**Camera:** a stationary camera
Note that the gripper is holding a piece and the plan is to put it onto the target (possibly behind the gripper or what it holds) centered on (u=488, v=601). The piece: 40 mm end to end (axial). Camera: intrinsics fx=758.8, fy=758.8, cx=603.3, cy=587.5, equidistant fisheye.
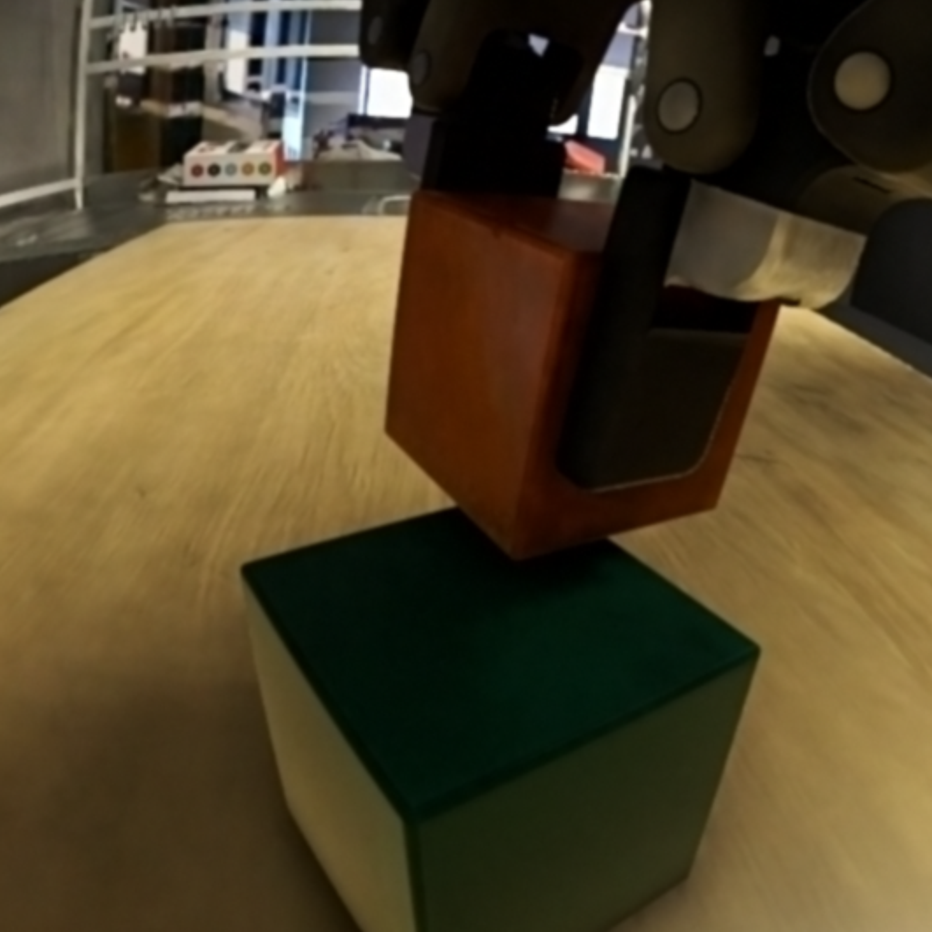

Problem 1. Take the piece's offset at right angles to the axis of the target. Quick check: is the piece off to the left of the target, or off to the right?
It's off to the right.

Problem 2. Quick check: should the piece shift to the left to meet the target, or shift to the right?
It should shift to the left.

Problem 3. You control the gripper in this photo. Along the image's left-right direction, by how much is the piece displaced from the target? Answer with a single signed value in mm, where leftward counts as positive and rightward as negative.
-6.7 mm

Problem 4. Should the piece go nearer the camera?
Yes

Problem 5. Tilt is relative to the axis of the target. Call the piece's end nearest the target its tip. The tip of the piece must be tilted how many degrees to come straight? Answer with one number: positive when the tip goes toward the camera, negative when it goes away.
+3°

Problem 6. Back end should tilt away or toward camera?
away

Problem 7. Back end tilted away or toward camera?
toward

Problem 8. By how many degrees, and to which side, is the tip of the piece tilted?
5° to the left

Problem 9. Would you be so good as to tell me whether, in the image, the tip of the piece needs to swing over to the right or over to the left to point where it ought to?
It needs to swing 5° over to the right.

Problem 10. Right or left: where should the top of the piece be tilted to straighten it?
left
